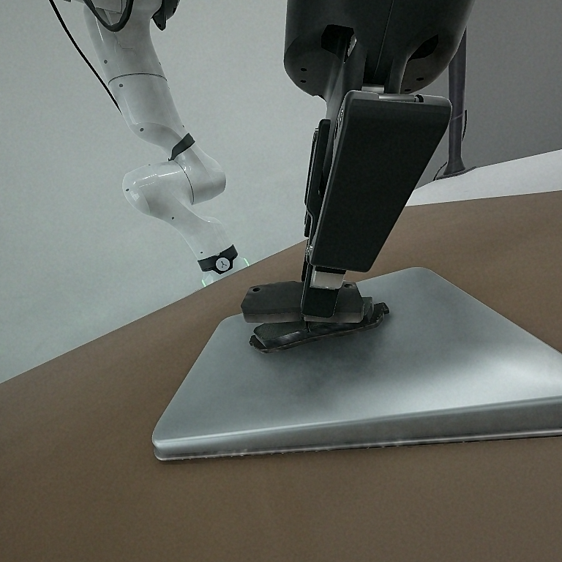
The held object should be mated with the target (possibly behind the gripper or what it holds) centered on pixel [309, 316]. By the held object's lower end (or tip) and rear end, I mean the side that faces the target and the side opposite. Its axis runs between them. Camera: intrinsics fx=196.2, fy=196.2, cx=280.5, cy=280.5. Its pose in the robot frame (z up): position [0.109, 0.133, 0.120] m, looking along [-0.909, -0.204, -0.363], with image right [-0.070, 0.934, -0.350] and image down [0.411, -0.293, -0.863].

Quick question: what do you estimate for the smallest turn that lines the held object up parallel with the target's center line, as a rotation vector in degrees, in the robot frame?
[13, -3, 0]

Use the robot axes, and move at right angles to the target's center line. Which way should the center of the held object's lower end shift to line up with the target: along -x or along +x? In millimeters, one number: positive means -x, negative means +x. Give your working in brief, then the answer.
Move right ≈ 5.5 mm, along [-0.16, 0.99, 0.00]
Move to the far side ≈ 8.2 mm, along [-0.99, -0.16, 0.00]
x: 5.5 × -0.16 + 8.2 × -0.99 = -9.0 mm
So: 9.0

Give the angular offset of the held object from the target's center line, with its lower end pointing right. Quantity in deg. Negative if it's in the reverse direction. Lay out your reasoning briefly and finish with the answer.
Lower end at x=300, y=312
10 mm back along its center line: x=299, y=301
If it were straight, that would be at x=296, y=301
The difference has a component of 2.9 px right
At about 1.33 px/mm, that's 2.9 / 1.33 = 2.2 mm
Its rear end leans asin(2.2 / 10) = 13° that way, so its lower end points left
So: -13

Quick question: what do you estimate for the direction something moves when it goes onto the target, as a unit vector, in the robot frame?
[0.00, 0.00, -1.00]

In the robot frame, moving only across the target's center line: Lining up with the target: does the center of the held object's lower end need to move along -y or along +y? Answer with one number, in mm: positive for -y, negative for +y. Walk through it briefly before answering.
Move right ≈ 5.5 mm, along [-0.16, 0.99, 0.00]
Move to the far side ≈ 8.2 mm, along [-0.99, -0.16, 0.00]
y: 5.5 × 0.99 + 8.2 × -0.16 = 4.1 mm
So: -4.1

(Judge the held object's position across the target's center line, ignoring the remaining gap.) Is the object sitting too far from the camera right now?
No

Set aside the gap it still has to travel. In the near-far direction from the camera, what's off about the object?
It's too near the camera.

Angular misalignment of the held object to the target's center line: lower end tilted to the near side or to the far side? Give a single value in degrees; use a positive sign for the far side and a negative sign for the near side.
6

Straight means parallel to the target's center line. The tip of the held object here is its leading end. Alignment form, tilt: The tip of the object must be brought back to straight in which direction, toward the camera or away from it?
The tip must be brought back 6° toward the camera.
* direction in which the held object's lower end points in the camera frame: [0.13, 0.88, 0.45]
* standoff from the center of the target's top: 11.5 mm
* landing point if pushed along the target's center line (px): x=305, y=324
